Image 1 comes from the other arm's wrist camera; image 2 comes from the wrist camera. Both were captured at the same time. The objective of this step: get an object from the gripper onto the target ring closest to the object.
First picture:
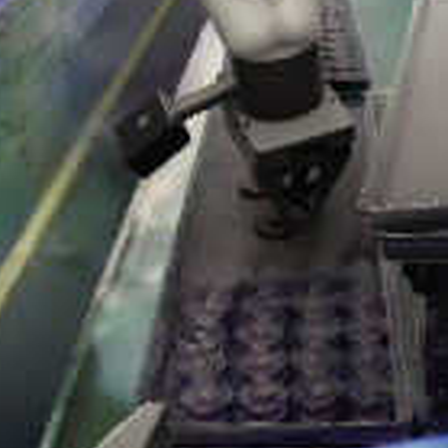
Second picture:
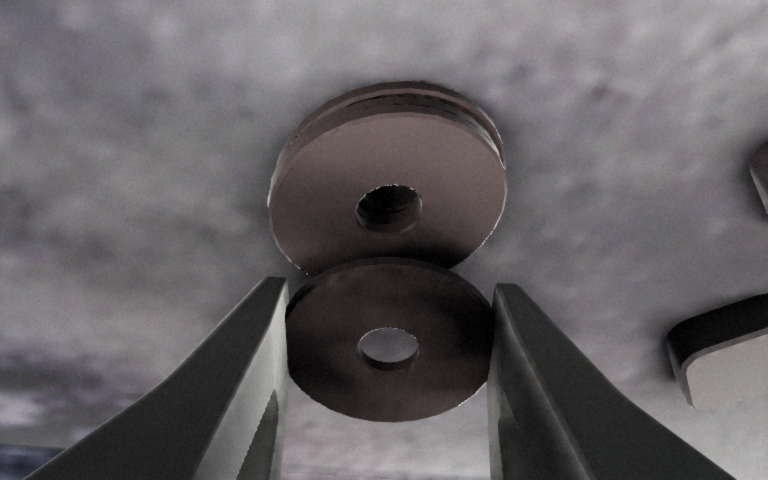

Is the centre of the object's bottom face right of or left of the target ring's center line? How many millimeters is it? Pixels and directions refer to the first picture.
19 mm right

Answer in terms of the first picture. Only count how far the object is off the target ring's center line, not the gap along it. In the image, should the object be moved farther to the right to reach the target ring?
No

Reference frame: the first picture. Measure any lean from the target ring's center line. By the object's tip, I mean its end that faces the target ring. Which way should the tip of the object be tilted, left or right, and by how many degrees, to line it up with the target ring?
Left, 4 degrees

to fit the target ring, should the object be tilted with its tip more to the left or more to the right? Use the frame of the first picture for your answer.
left

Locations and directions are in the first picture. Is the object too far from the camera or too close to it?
Too far from the camera, by 6 mm.

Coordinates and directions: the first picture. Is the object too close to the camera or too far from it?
Too far

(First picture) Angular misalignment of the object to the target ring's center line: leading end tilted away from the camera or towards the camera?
Away
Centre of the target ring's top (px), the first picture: (274, 223)
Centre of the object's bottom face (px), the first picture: (300, 213)
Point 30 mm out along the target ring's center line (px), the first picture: (272, 185)
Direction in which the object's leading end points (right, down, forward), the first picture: [0.05, 0.81, 0.59]
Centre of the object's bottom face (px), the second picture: (389, 339)
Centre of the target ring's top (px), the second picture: (389, 211)
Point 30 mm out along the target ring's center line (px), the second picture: (435, 422)
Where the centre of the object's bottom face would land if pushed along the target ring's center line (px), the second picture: (384, 313)
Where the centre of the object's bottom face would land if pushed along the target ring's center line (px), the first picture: (300, 218)
